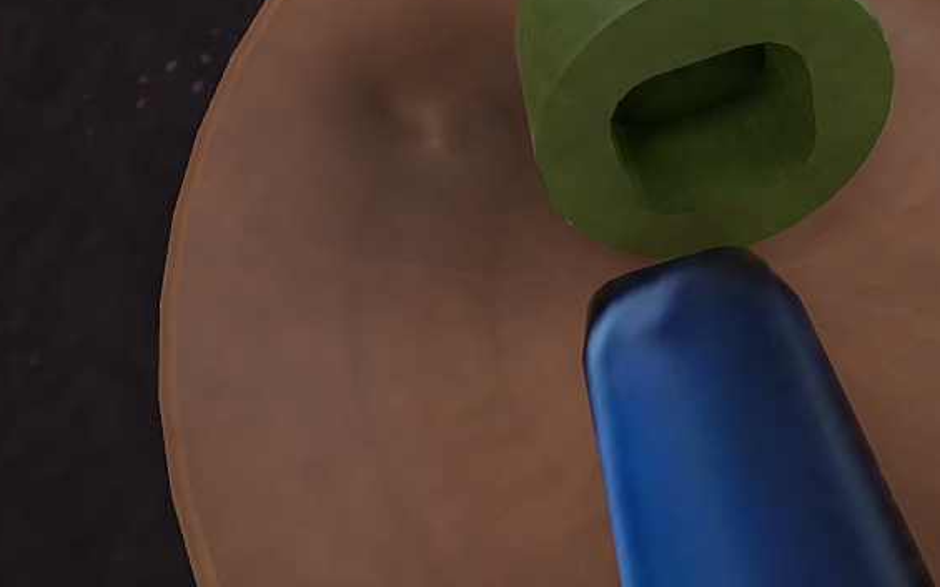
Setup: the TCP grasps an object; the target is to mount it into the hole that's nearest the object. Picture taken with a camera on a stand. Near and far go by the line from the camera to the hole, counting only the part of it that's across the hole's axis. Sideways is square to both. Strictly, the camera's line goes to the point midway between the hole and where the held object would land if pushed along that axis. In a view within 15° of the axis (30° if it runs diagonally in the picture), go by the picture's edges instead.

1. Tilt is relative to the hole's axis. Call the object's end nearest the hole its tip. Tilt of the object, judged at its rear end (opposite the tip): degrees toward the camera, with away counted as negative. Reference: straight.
-6°

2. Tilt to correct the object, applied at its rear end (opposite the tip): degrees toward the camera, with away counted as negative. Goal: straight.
6°
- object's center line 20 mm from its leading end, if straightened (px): (730, 453)
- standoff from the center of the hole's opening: 27 mm
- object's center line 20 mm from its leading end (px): (731, 463)
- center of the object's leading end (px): (678, 295)
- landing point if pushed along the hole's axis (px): (629, 146)
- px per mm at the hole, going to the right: 7.3
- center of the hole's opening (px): (715, 135)
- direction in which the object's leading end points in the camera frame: [-0.14, -0.73, 0.67]

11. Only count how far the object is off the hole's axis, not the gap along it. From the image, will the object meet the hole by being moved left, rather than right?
No

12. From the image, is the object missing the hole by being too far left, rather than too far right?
Yes
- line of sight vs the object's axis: 58°
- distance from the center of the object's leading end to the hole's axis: 12 mm
